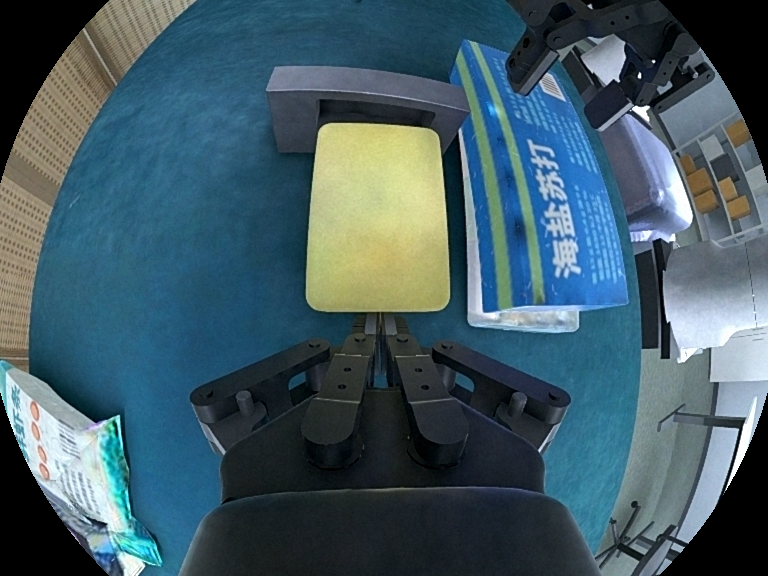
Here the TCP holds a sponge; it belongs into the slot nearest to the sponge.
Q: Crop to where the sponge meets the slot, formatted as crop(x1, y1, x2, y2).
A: crop(230, 10, 520, 300)
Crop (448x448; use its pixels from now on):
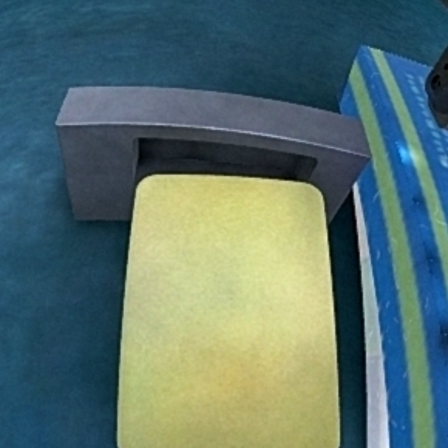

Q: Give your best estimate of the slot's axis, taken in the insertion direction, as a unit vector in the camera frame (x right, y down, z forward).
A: [-0.01, -0.98, 0.17]

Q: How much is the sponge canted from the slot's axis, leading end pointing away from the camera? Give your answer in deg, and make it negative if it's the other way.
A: -4

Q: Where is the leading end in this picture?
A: (228, 193)

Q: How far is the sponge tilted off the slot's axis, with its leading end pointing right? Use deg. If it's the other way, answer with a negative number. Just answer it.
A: 0

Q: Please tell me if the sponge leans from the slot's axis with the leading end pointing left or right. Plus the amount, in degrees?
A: 0°

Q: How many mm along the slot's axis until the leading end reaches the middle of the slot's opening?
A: 12.7 mm

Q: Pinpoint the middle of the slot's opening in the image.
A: (222, 168)

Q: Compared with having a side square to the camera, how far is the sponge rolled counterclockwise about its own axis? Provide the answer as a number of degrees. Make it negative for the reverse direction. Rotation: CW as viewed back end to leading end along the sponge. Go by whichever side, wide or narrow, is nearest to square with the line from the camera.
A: -5

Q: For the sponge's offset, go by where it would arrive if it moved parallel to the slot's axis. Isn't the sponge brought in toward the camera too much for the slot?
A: No

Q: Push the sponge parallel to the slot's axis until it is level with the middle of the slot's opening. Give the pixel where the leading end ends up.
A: (228, 173)

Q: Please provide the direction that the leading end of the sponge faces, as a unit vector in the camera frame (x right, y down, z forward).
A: [0.00, -0.99, 0.10]

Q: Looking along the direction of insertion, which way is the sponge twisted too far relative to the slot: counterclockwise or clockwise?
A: counterclockwise

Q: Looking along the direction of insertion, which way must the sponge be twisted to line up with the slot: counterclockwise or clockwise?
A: clockwise

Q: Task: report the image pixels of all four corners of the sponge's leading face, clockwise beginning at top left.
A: (146, 172), (314, 181), (299, 217), (151, 210)
